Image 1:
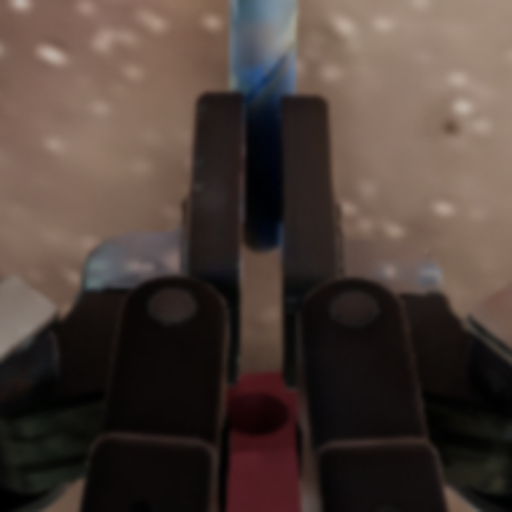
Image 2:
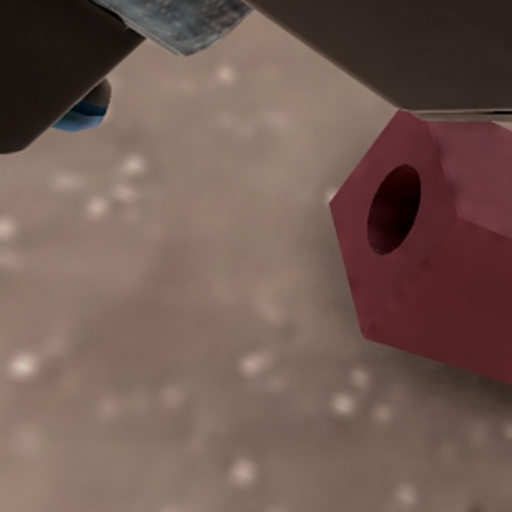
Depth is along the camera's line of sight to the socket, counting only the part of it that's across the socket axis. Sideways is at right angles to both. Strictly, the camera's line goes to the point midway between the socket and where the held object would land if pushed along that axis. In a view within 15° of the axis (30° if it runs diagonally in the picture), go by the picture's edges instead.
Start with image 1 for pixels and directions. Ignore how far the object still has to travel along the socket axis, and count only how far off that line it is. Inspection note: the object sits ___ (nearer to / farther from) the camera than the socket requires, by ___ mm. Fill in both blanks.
Farther from, 1.9 mm

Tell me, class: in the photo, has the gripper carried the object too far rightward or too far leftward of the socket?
It has carried it too far rightward.
